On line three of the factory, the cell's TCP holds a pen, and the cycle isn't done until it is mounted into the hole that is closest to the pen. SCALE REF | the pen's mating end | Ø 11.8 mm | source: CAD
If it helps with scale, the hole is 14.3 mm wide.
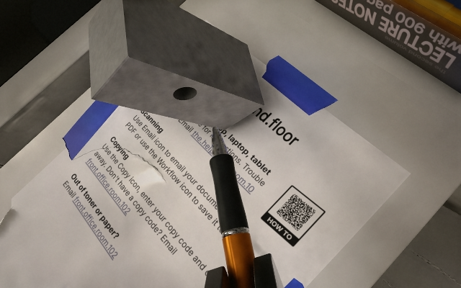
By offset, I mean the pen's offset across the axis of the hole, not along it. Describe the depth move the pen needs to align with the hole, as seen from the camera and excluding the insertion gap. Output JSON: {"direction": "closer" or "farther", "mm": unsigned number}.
{"direction": "farther", "mm": 17}
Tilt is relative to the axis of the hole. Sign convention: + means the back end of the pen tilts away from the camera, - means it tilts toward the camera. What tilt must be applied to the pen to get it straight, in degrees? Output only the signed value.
+6.2
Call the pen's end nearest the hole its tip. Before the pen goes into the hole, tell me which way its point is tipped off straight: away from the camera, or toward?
Away
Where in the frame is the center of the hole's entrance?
[185, 93]
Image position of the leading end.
[214, 127]
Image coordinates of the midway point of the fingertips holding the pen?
[248, 285]
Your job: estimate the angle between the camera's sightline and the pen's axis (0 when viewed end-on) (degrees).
58.3
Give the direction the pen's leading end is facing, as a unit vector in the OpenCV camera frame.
[-0.19, -0.86, 0.47]
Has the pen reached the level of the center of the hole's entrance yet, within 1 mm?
no
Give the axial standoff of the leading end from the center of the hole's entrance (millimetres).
34
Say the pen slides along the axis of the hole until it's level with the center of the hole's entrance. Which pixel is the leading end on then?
[203, 73]
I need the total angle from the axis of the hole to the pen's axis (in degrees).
6.3
